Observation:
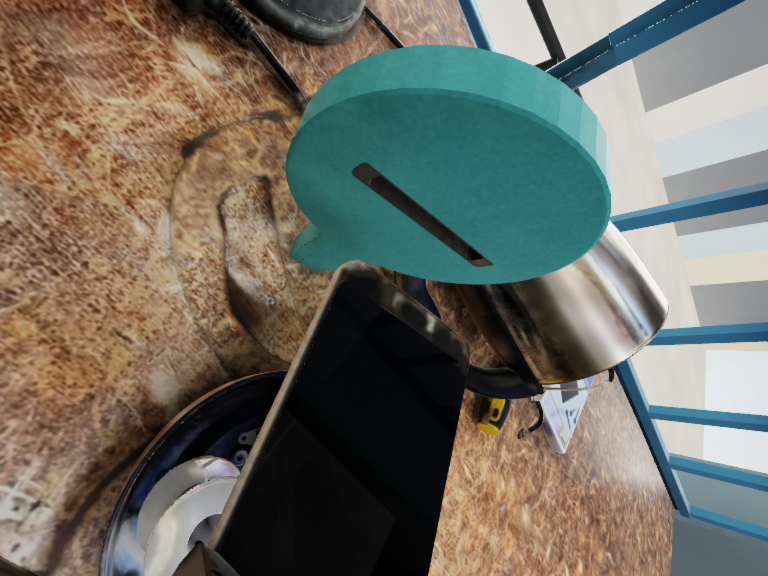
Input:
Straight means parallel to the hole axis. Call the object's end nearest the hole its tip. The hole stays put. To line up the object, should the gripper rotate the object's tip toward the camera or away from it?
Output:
Rotate the tip 10.5° toward the camera.
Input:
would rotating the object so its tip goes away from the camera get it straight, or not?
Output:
no
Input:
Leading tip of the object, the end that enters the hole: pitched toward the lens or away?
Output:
Away
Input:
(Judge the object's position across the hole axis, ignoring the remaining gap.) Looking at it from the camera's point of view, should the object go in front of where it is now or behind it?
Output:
behind
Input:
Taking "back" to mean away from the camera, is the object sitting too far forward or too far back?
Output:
too far forward
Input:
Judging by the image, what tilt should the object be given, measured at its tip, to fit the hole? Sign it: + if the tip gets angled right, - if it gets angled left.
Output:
-4.0°
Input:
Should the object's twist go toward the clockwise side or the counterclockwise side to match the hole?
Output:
clockwise
